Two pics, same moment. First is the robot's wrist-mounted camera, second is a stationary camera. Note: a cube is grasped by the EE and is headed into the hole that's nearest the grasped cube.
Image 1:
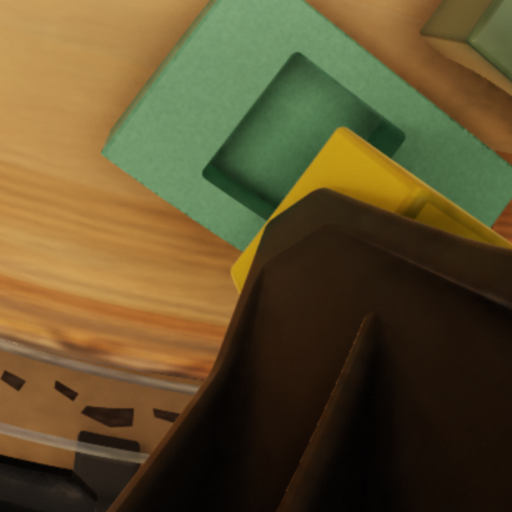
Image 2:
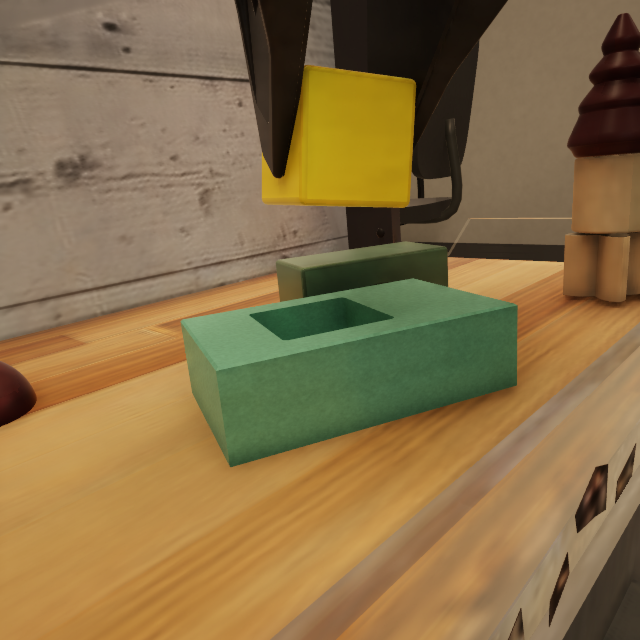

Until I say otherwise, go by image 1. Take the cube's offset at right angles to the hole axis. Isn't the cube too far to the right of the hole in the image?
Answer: Yes
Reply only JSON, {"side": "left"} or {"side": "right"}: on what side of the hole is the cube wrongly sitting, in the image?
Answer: {"side": "right"}
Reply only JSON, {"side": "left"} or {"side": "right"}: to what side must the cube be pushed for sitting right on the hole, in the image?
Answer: {"side": "left"}
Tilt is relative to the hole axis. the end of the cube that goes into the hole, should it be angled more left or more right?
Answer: right
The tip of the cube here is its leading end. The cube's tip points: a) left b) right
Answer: a
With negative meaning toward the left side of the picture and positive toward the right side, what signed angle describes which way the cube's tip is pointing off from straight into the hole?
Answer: -6°
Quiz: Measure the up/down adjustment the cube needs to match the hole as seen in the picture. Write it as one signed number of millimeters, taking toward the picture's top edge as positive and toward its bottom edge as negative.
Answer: +6.8 mm
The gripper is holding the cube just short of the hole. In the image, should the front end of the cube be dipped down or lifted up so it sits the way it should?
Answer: down
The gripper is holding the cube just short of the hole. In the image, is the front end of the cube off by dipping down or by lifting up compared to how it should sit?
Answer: up
